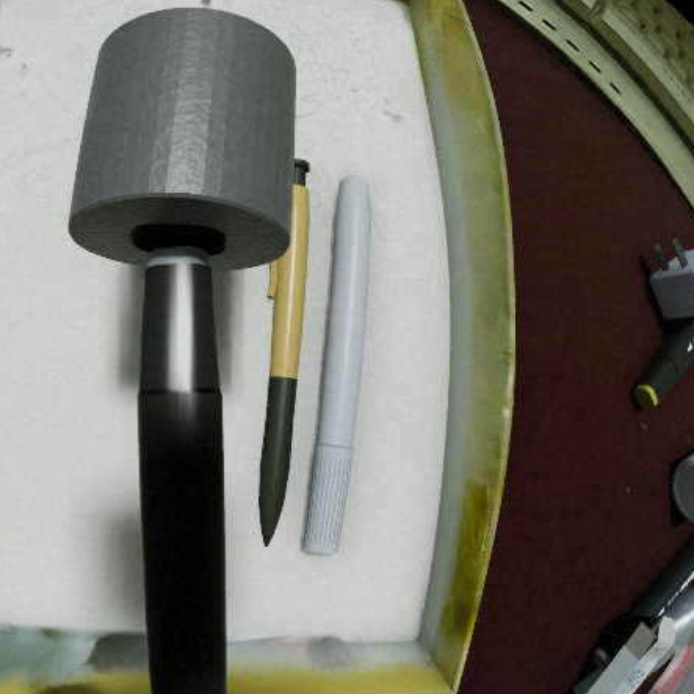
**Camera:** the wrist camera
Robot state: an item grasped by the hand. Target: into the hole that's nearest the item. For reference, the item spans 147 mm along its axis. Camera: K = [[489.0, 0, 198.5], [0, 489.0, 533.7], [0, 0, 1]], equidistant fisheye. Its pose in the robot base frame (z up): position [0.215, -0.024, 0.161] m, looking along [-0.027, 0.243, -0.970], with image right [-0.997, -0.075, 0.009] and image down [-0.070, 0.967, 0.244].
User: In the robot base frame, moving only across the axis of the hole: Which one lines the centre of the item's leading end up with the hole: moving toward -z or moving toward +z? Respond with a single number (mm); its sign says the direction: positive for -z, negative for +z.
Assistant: -1.6
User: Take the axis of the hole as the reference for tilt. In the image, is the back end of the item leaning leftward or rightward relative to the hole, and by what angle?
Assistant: Rightward, 5°
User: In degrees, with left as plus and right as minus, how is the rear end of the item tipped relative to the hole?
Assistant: -5°
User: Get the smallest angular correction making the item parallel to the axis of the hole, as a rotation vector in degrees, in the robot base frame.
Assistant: [-1, 0, -6]
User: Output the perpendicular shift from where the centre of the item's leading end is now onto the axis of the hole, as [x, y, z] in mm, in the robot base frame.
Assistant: [0.0, 0.0, 1.6]
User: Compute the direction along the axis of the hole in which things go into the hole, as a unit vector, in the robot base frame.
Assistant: [0.00, -1.00, 0.00]
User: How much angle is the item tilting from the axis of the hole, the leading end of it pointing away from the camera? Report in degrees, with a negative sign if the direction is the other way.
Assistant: 1
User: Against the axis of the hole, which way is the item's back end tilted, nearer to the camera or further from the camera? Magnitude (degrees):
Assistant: nearer, 1°
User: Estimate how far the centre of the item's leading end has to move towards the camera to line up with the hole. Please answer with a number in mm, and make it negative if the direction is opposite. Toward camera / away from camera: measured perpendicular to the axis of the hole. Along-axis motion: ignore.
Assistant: 1.6
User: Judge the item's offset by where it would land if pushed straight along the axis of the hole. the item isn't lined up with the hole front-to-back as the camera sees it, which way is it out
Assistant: back, away from the camera
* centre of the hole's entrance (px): (178, 241)
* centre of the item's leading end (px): (178, 255)
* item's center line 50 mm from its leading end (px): (184, 531)
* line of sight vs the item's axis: 70°
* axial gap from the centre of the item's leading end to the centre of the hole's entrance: 2.3 mm
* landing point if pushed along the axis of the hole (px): (179, 244)
